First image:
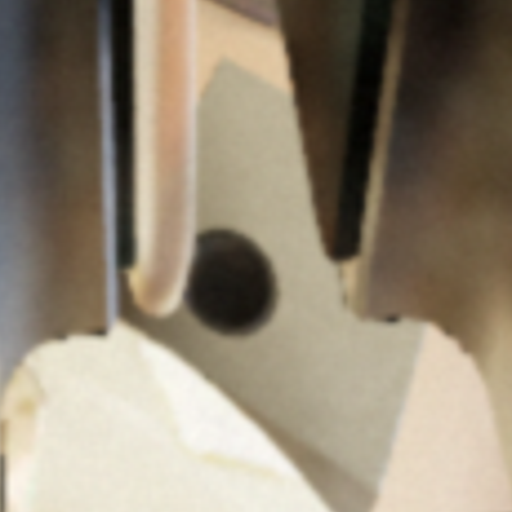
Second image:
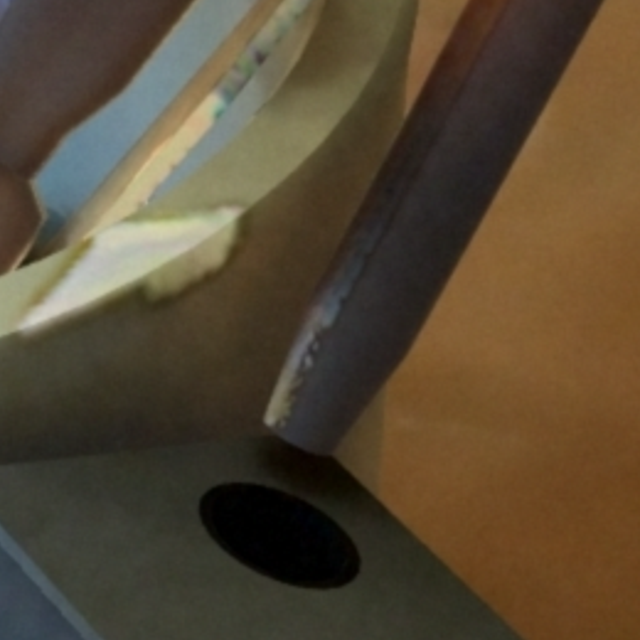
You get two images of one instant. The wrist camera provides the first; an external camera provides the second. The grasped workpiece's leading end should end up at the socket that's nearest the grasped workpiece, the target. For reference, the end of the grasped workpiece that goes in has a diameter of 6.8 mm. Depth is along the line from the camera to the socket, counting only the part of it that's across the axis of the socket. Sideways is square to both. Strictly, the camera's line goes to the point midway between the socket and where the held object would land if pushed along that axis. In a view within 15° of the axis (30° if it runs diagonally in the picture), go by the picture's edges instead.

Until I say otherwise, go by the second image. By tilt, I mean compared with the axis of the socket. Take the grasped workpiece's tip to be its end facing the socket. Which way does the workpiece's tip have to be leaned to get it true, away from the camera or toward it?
Away
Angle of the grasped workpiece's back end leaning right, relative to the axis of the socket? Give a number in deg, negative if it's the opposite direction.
3
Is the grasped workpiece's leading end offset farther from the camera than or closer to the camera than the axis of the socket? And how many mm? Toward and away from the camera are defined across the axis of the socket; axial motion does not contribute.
8.1 mm farther
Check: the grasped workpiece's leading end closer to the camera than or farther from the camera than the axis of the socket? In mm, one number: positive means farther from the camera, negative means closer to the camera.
8.1
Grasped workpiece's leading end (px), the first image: (158, 289)
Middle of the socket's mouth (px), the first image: (228, 281)
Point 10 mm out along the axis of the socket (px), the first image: (250, 220)
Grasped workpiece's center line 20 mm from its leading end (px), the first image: (156, 156)
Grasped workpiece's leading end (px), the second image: (299, 435)
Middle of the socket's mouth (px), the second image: (279, 534)
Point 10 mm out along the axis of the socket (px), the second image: (345, 399)
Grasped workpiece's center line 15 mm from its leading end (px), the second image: (414, 223)
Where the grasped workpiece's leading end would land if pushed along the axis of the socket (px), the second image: (284, 466)
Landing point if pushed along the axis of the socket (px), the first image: (153, 303)
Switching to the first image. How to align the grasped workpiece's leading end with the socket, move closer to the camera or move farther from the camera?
Farther
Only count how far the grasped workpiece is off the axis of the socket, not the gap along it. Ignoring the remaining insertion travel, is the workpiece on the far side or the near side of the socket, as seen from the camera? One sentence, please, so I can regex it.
It is on the near side.
